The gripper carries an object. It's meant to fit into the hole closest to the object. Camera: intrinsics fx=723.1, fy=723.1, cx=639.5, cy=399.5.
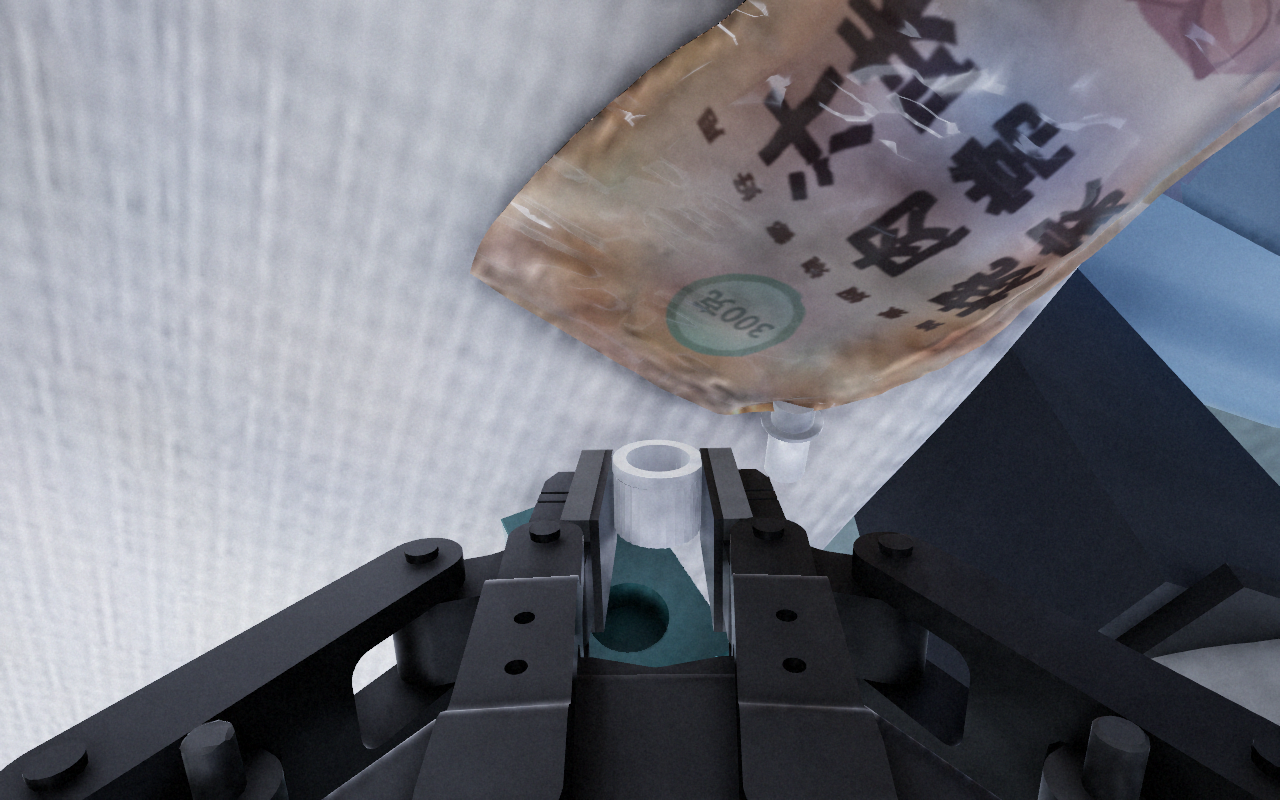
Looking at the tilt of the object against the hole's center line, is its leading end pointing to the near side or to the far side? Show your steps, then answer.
Leading end at (657, 526)
10 mm back along its center line: (657, 485)
If it were straight, that would be at (657, 494)
The difference has a component of 10.9 px to the far side
At about 3.44 px/mm, that's 10.9 / 3.44 = 3.2 mm
Its rear end leans asin(3.2 / 10) = 19° that way, so its leading end points to the near side
So: near side
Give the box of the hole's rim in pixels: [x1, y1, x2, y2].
[588, 583, 669, 652]
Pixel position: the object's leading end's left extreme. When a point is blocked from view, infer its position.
(614, 527)
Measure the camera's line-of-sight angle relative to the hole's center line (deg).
35
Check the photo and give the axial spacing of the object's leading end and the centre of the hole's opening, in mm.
33.3
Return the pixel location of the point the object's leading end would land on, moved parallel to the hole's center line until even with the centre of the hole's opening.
(657, 617)
